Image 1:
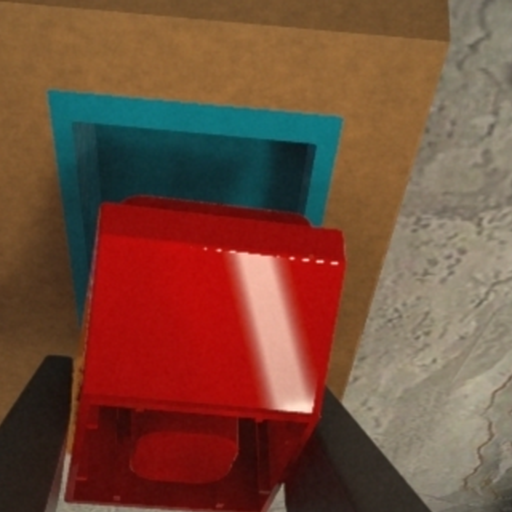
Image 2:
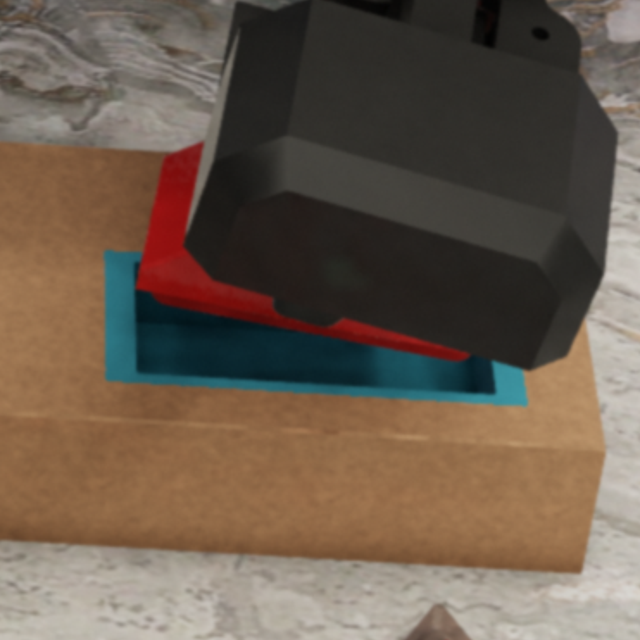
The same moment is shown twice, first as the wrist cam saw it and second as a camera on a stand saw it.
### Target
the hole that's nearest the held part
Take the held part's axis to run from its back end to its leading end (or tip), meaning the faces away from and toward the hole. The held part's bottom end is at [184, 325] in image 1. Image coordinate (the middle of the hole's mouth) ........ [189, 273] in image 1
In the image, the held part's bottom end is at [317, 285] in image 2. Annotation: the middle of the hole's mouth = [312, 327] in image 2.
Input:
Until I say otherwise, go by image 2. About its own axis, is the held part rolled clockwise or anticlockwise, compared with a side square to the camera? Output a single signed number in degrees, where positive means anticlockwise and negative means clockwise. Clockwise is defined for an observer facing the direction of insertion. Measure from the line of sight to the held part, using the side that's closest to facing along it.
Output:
2

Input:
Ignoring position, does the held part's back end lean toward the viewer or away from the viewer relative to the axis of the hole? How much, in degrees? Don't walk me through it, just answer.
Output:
6° toward

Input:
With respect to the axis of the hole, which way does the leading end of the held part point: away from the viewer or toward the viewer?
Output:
away

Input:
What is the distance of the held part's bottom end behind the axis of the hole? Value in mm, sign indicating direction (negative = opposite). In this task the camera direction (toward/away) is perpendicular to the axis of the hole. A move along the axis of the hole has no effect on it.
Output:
-0.2

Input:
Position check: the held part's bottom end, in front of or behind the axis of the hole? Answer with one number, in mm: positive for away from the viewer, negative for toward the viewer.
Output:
-0.2

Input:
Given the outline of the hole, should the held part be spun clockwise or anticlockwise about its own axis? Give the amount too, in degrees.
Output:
9° anticlockwise

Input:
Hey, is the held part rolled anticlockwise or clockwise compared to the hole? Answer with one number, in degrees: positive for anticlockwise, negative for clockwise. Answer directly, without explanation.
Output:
-9

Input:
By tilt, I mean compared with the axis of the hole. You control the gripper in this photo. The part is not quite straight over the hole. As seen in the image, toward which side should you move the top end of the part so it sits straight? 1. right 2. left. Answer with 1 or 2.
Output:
2

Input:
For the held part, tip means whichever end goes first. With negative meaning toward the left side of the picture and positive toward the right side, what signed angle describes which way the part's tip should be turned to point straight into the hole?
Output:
+3°
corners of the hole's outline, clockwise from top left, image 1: [71, 121], [317, 143], [274, 382], [99, 365]
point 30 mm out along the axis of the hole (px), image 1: [168, 441]
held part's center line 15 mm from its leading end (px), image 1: [183, 408]
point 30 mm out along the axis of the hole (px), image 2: [331, 195]
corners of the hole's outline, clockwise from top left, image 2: [133, 261], [482, 282], [496, 394], [136, 373]
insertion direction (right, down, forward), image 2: [-0.08, 0.79, 0.60]
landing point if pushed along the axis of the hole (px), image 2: [311, 327]
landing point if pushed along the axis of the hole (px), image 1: [190, 274]
